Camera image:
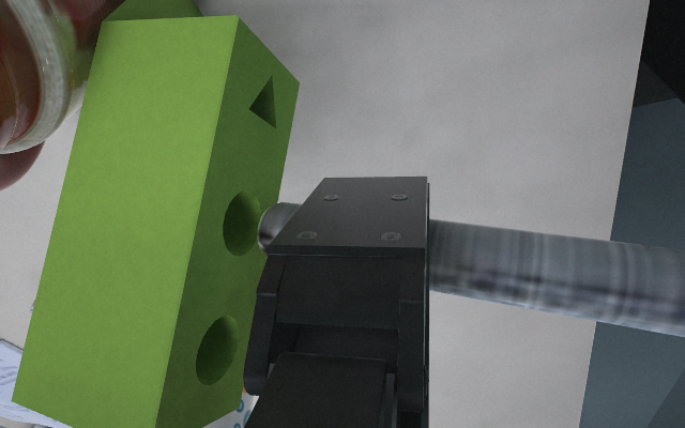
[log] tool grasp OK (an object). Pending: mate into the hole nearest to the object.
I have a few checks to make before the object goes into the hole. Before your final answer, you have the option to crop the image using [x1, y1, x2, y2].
[160, 10, 550, 400]
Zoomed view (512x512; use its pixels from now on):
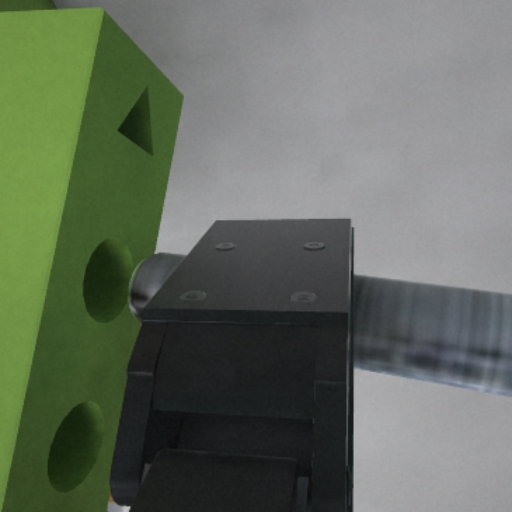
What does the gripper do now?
Shift the object 0.6 mm up in the image and 3.1 mm closer to the camera. Then push it straight in.
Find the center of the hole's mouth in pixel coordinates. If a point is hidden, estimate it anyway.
(110, 280)
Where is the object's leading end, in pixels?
(144, 288)
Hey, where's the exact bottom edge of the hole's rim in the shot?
(102, 323)
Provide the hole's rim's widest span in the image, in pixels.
87 px
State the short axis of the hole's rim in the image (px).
49 px
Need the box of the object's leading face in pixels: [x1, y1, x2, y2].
[125, 255, 161, 322]
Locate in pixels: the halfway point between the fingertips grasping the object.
(287, 284)
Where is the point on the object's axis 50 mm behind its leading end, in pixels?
(376, 324)
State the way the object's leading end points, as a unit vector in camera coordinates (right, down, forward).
[-0.93, -0.12, 0.34]
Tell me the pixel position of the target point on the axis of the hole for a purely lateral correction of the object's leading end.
(138, 284)
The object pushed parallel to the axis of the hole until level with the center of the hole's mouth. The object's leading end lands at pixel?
(117, 284)
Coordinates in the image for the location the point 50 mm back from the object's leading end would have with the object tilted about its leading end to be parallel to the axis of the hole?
(376, 325)
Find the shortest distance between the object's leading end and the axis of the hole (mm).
3.1 mm
